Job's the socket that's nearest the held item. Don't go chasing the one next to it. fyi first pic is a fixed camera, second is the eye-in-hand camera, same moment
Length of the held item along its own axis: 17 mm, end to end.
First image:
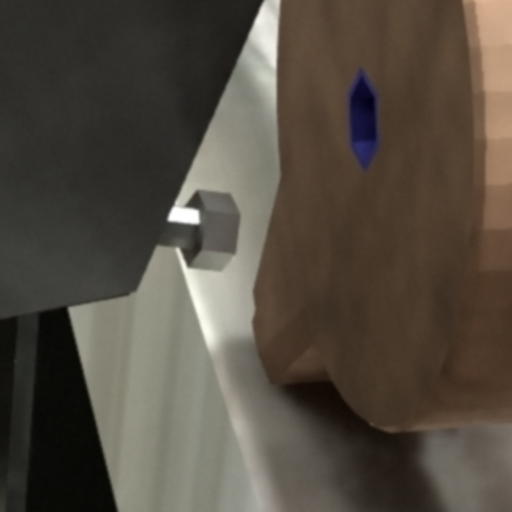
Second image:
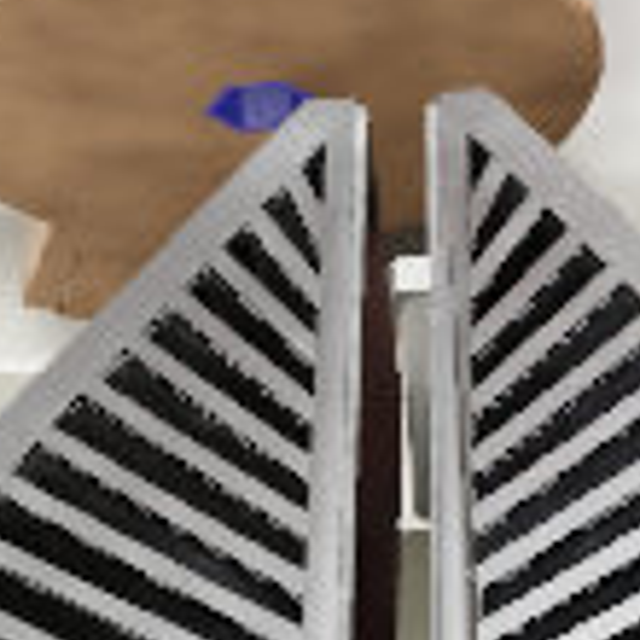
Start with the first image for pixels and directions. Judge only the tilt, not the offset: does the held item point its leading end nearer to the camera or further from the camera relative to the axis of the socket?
Further

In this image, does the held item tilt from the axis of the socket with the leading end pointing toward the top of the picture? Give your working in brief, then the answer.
Leading end at (226, 232)
10 mm back along its center line: (80, 215)
If it were straight, that would be at (76, 240)
The difference has a component of 25.3 px toward the top of the picture
At about 15.6 px/mm, that's 25.3 / 15.6 = 1.6 mm
Its back end leans asin(1.6 / 10) = 9° that way, so its leading end points toward the bottom of the picture
Answer: No

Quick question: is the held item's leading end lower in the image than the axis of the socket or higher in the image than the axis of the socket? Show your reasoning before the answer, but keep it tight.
Leading end at (226, 232), socket at (363, 119)
Gap along the axis ≈ 11.7 mm
Pushed straight in, it lands at (394, 223)
Its miss has a component of 105.4 px toward the bottom of the picture
Scale that way ≈ 14.67 px/mm
Offset = 105.4 / 14.67 = 7.2 mm
Answer: Lower

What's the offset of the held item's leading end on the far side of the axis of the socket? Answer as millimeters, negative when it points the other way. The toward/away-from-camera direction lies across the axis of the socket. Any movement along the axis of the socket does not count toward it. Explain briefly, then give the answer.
The first image: leading end at (226, 232), socket at (363, 119)
The second image: leading end at (418, 278), socket at (261, 107)
Let g be the gap along the axis, d the offset away from the first image's camera, and s the offset downward in the first image
s ≈ 7.2 mm
In the first image it looks 9.3 mm out along the axis: 0.95 g + 0.32 d - 0.01 s = 9.3
In the second image it looks 8.9 mm across the axis (right is positive): -0.8 d + 0.6 s = 8.9
Solving: g = 11.8 mm, d = -5.7 mm
Answer: -5.7
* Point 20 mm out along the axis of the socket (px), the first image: (79, 130)
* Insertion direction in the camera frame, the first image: [0.95, -0.05, 0.31]
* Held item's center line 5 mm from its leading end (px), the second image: (424, 344)
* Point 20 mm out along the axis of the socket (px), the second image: (279, 396)
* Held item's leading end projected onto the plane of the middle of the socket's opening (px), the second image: (402, 114)
